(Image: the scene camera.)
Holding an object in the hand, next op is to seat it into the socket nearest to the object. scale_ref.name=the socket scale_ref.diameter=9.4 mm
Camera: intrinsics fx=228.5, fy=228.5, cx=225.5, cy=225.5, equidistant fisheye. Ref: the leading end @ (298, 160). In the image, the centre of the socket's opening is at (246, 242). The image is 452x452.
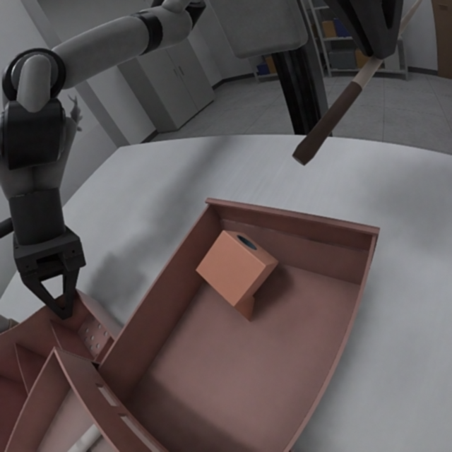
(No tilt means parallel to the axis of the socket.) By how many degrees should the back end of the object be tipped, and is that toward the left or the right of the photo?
4°, toward the left.

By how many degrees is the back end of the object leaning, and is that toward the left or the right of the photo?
4°, toward the right.

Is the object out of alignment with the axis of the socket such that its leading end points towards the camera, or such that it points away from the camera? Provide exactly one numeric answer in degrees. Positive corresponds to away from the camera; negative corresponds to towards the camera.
4

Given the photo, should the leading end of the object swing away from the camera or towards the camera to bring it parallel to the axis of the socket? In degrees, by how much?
4° towards

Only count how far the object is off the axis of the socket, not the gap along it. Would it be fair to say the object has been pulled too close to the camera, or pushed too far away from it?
pulled

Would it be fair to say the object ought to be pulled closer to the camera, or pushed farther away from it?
pushed

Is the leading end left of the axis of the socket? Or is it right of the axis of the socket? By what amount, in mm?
2.0 mm left

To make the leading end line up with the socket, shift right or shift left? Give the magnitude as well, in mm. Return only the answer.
2.0 mm right

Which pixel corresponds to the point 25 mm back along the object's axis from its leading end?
(332, 117)

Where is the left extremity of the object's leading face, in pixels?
(291, 155)

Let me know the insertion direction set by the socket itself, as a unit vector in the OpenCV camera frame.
[-0.55, 0.81, 0.20]

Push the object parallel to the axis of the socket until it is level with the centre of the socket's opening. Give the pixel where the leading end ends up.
(241, 242)
